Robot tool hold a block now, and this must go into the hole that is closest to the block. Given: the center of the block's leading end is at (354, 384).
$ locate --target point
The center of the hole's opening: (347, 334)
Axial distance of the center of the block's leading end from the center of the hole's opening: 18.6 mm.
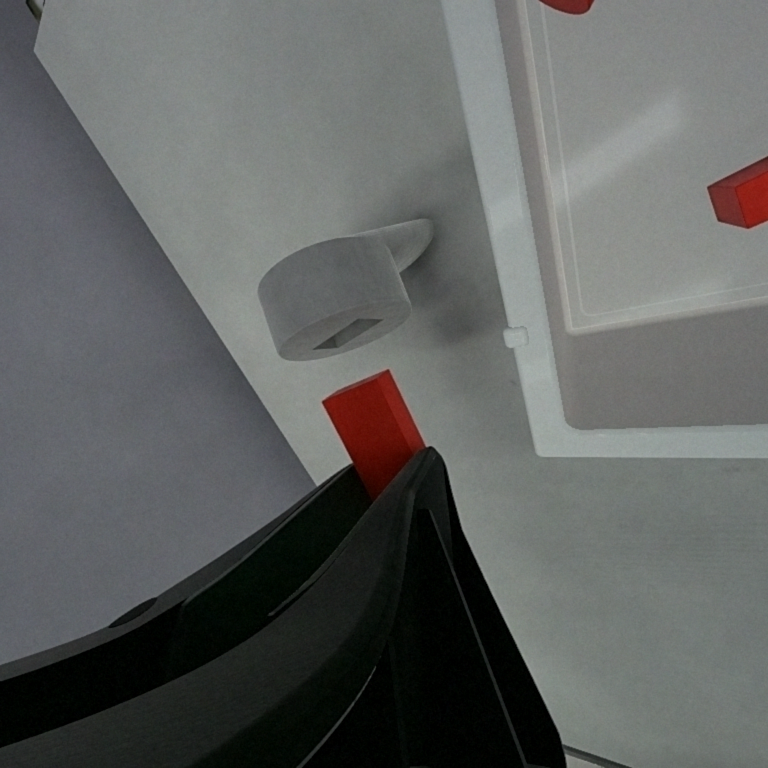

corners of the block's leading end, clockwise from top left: (320, 401), (337, 390), (389, 368), (376, 378)
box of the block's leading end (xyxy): [320, 368, 389, 401]
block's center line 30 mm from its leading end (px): (390, 455)
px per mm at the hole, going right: 2.7
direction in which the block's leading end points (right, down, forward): [-0.43, -0.89, -0.14]
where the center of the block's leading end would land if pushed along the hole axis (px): (338, 338)

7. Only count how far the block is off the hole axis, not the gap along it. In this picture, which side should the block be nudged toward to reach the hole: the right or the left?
It should be nudged toward the right.

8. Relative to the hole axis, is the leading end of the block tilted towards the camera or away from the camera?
towards

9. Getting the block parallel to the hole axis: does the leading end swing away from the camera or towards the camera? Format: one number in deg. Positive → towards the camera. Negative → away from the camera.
-14

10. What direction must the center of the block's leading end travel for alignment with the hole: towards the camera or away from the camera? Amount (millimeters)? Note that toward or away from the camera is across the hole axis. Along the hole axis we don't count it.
towards, 0.4 mm

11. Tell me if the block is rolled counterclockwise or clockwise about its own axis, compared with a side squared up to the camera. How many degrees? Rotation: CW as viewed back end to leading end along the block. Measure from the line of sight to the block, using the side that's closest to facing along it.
counterclockwise, 31°

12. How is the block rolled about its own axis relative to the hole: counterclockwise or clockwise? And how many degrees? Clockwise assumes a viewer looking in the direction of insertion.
clockwise, 10°

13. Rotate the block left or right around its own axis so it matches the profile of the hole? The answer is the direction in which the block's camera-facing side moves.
left
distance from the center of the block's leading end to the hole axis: 3.7 mm
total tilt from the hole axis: 15°
